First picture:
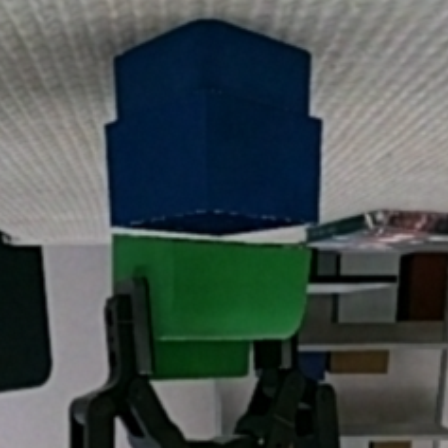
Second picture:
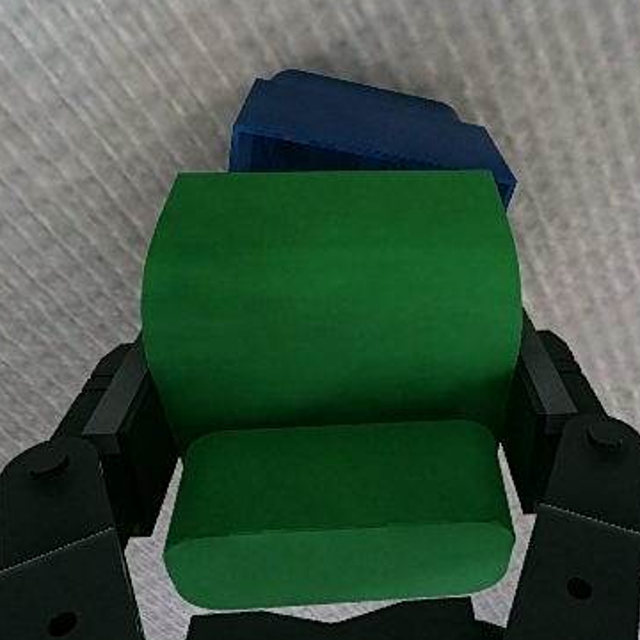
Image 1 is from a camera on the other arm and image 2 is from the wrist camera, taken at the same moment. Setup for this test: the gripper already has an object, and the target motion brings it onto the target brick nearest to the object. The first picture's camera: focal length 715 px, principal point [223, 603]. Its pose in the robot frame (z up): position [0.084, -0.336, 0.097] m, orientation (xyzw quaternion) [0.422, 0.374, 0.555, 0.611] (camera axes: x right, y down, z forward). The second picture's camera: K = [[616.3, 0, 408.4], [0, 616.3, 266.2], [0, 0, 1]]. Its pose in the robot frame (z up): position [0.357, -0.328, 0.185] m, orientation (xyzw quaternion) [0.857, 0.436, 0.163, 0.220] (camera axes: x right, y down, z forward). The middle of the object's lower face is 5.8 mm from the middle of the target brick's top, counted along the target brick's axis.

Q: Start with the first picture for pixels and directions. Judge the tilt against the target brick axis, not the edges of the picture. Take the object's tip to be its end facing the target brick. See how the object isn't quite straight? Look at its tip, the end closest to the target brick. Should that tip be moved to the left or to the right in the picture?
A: Left

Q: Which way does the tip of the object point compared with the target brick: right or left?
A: Right

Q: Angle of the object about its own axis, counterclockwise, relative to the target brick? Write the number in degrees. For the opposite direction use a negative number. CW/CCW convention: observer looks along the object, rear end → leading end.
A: 13

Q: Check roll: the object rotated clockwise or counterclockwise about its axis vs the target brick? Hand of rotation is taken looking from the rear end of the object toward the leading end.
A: Counterclockwise

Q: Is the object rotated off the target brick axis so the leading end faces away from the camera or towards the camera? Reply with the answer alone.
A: Towards

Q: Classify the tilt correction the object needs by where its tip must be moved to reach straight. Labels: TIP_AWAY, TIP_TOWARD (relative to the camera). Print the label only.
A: TIP_AWAY

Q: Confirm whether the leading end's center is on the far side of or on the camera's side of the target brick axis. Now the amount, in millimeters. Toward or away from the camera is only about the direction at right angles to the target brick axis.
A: Camera's side, 1 mm

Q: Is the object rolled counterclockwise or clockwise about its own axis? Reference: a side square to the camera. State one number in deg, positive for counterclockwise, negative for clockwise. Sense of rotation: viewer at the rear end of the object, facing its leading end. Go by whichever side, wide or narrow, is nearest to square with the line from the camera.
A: -29

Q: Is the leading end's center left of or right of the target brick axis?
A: Left

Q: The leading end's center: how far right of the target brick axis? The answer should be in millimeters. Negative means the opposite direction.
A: -2

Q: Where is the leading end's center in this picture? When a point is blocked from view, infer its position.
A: [208, 240]

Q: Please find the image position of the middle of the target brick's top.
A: [214, 225]

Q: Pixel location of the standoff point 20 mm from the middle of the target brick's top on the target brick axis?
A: [214, 277]

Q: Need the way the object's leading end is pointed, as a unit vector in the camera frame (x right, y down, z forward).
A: [0.06, -0.88, -0.46]

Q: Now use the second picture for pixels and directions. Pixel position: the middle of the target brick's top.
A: [353, 274]

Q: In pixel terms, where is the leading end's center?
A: [343, 288]

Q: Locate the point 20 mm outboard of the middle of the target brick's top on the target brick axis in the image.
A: [354, 324]

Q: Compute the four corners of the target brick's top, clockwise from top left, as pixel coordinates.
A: [233, 123], [517, 180], [443, 387], [208, 357]

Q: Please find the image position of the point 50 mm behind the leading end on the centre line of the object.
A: [341, 482]

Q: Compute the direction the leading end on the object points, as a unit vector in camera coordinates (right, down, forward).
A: [-0.08, -0.63, 0.77]

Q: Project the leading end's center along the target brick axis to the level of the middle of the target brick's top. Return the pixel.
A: [343, 275]

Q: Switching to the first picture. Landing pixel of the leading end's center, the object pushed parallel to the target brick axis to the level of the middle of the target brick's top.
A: [208, 225]
